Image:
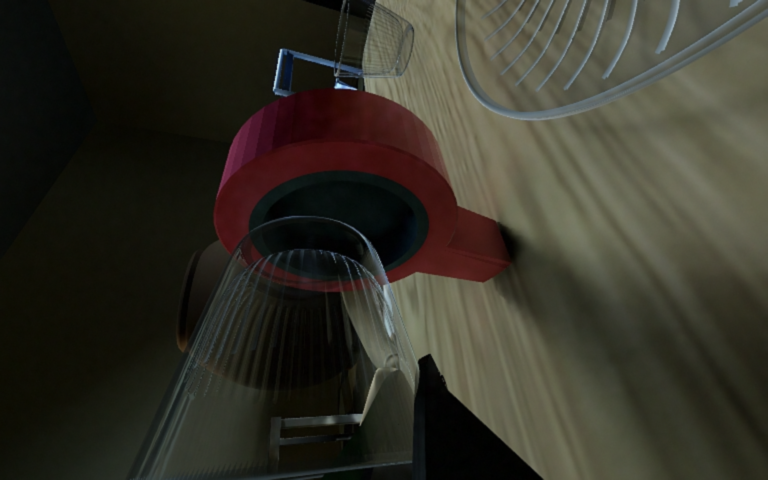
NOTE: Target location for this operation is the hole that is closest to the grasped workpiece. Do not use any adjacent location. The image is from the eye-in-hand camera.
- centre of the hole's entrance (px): [342, 237]
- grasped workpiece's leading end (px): [308, 255]
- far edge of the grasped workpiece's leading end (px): [310, 285]
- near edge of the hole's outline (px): [346, 180]
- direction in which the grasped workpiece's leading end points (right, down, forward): [-0.10, -0.81, 0.57]
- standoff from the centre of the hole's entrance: 6 mm
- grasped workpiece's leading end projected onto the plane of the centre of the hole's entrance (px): [308, 243]
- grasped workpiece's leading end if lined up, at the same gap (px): [342, 248]
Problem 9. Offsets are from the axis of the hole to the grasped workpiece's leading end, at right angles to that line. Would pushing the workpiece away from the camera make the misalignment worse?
Yes
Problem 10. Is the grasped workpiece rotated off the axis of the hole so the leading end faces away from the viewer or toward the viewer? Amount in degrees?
1 degree toward
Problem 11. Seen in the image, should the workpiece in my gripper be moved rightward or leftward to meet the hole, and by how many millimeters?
Rightward, 14 mm
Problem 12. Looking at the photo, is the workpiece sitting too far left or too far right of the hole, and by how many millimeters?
Too far left, 14 mm
